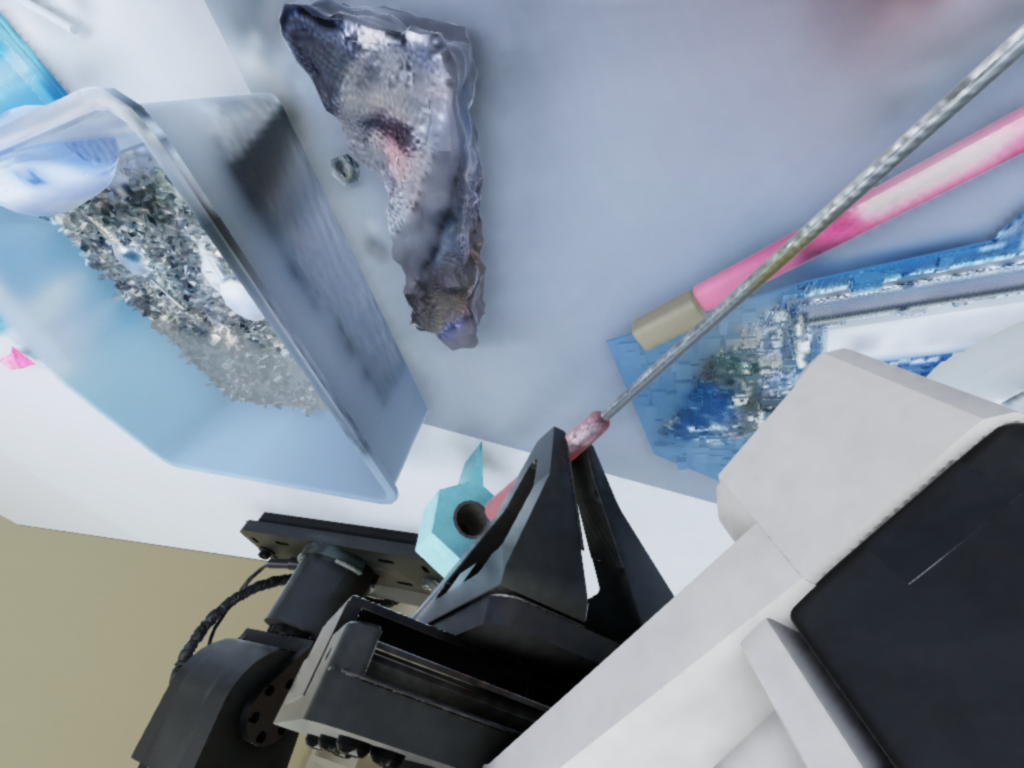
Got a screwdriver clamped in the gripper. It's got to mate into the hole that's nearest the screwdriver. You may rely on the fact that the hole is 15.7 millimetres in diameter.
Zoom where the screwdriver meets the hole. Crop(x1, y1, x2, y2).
crop(450, 460, 560, 570)
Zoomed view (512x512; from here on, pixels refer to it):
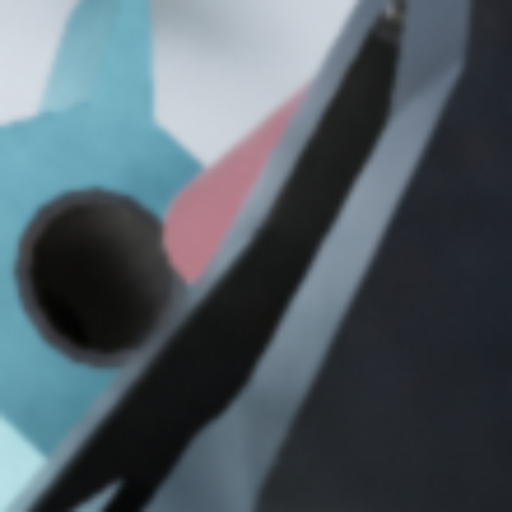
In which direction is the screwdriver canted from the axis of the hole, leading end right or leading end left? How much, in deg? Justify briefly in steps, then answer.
Leading end at (205, 247)
10 mm back along its center line: (250, 207)
If it were straight, that would be at (245, 210)
The difference has a component of 4.8 px right
At about 9.39 px/mm, that's 4.8 / 9.39 = 0.5 mm
Its back end leans asin(0.5 / 10) = 3° that way, so its leading end points left
Answer: left, 3 deg
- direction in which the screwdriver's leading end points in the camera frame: [-0.48, 0.60, 0.64]
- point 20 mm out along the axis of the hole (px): (177, 202)
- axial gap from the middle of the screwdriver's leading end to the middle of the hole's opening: 9.3 mm
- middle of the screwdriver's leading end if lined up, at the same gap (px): (135, 243)
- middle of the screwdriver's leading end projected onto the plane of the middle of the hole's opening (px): (169, 279)
